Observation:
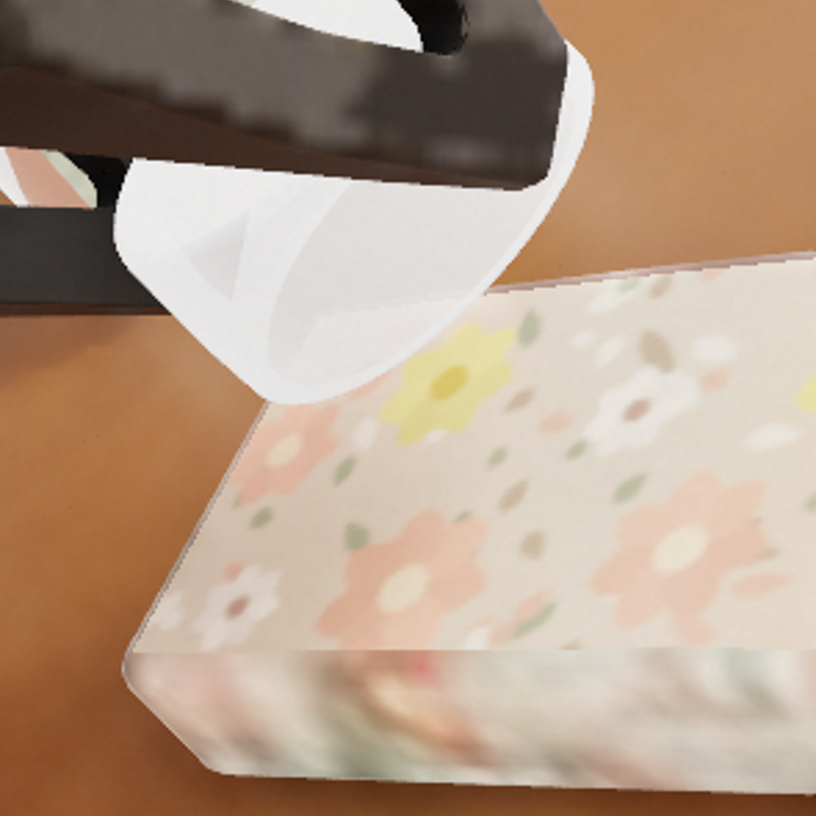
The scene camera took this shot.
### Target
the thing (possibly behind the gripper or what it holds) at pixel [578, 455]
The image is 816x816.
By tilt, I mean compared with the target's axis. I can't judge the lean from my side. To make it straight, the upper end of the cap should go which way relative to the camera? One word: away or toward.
toward
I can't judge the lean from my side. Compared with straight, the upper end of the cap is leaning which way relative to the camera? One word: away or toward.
away
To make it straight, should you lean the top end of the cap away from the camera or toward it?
toward
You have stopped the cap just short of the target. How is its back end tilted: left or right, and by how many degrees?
Left, 7°
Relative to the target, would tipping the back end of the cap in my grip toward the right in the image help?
Yes
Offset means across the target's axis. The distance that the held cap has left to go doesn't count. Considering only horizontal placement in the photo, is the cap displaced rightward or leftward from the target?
It's displaced rightward.
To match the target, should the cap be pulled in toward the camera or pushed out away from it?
Pulled in
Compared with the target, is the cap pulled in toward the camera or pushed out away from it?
Pushed out
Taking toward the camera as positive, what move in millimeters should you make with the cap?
1.4 mm
